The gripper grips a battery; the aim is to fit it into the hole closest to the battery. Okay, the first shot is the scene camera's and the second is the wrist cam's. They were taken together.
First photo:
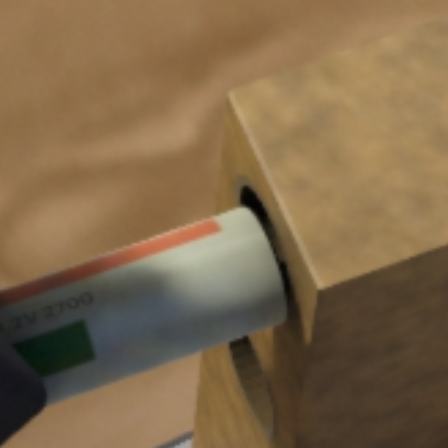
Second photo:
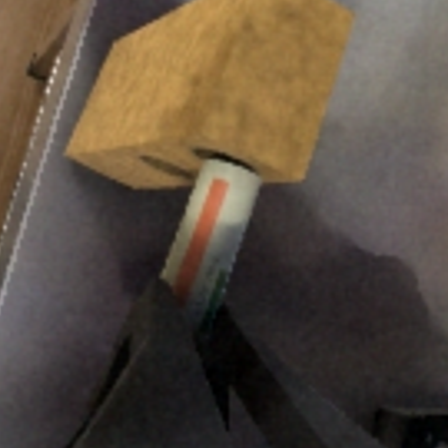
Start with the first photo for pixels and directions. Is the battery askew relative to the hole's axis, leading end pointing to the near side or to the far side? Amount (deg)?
Far side, 1°

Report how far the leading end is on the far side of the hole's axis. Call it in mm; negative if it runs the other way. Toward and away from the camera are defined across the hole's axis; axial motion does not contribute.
-2
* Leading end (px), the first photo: (268, 262)
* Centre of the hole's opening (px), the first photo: (265, 246)
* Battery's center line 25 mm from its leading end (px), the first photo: (67, 333)
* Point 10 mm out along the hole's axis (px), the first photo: (185, 274)
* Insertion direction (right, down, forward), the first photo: [0.92, -0.31, 0.25]
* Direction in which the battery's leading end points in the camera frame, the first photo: [0.92, -0.30, 0.27]
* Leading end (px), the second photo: (233, 168)
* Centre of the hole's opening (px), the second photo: (223, 161)
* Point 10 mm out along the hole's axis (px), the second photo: (209, 200)
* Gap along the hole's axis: 1 mm
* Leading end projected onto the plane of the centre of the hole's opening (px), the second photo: (234, 165)
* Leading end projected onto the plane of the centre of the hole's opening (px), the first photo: (274, 260)

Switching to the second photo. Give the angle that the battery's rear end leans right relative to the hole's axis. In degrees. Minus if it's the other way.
1

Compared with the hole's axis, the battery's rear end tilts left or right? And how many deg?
Right, 1°
